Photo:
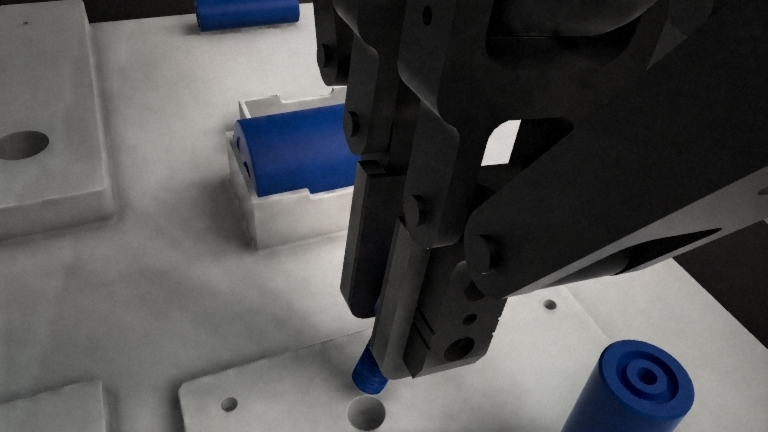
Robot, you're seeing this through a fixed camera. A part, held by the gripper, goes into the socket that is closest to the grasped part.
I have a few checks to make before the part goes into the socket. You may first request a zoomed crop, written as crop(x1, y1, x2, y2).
crop(320, 322, 430, 432)
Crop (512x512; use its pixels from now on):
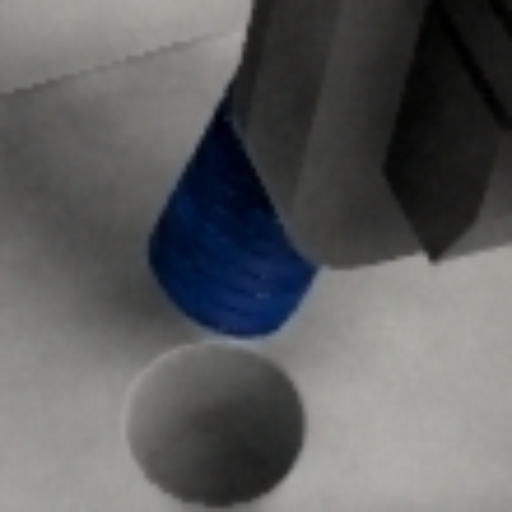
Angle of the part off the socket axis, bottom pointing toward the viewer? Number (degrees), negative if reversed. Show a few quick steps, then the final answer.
Bottom at (220, 277)
10 mm back along its center line: (295, 139)
If it were straight, that would be at (231, 159)
The difference has a component of 35.2 px away from the viewer
At about 17.27 px/mm, that's 35.2 / 17.27 = 2.0 mm
Its upper end leans asin(2.0 / 10) = 12° that way, so its bottom points toward the viewer
=> 12
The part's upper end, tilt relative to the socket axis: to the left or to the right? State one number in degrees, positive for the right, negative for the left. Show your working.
Bottom at (220, 277)
10 mm back along its center line: (295, 139)
If it were straight, that would be at (231, 159)
The difference has a component of 62.7 px to the right
At about 20.71 px/mm, that's 62.7 / 20.71 = 3.0 mm
Its upper end leans asin(3.0 / 10) = 17° that way, so its bottom points to the left
=> 17
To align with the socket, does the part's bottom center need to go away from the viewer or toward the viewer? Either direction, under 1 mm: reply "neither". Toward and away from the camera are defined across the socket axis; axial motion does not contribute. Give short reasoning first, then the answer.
Bottom at (220, 277), socket at (214, 421)
Gap along the axis ≈ 5.5 mm
Pushed straight in, it lands at (214, 337)
Its miss has a component of 83.2 px away from the viewer
Scale that way ≈ 17.58 px/mm
Offset = 83.2 / 17.58 = 4.7 mm
=> Toward
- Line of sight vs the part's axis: 48°
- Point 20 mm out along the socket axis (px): (237, 188)
